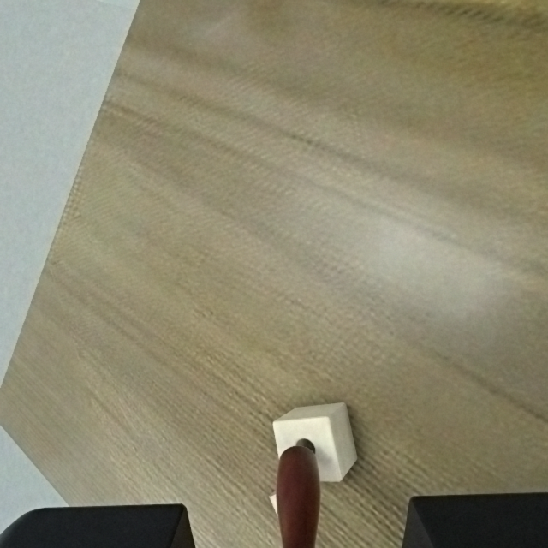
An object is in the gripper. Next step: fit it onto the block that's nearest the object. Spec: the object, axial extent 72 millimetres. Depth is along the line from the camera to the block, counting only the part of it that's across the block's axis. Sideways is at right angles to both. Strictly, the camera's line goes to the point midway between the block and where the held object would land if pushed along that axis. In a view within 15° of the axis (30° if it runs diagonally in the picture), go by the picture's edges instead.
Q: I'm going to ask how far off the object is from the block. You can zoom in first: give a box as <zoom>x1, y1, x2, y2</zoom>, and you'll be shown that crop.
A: <zoom>190, 338, 400, 548</zoom>
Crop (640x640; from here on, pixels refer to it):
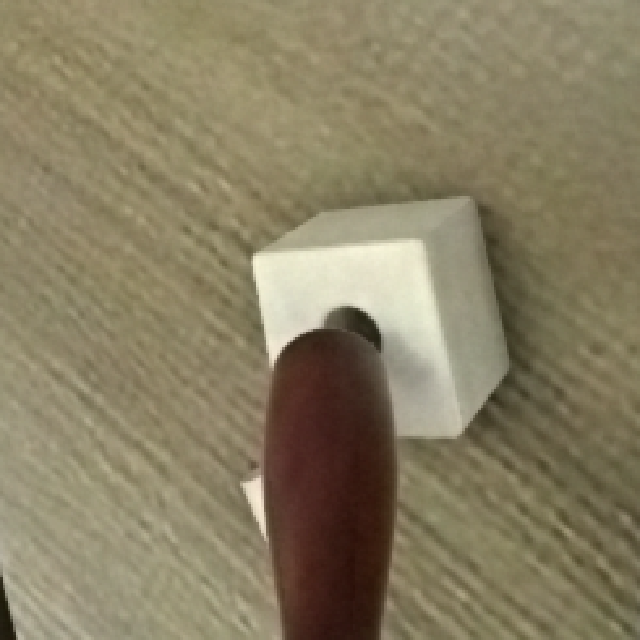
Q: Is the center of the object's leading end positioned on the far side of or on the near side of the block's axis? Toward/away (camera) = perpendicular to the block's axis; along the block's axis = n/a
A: far side
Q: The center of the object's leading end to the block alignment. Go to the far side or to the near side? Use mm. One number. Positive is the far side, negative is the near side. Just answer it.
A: -2.0
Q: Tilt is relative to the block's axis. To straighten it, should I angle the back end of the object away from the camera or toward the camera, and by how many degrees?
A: Away from the camera, 7 degrees
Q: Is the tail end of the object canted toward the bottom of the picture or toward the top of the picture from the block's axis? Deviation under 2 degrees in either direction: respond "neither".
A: down
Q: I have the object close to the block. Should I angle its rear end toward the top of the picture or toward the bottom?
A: Top
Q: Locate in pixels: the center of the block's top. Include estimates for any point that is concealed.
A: (349, 342)
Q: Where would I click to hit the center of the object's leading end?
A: (329, 376)
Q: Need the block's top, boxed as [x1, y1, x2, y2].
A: [247, 238, 461, 442]
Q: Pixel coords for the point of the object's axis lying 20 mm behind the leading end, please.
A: (333, 474)
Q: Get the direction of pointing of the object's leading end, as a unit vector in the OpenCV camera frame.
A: [0.03, -0.20, 0.98]
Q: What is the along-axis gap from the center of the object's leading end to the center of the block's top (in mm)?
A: 7.3 mm
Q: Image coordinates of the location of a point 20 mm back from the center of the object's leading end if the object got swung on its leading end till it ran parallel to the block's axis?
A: (270, 430)
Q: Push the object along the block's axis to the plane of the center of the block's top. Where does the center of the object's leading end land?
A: (347, 359)
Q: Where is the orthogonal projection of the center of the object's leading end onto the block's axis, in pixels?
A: (331, 359)
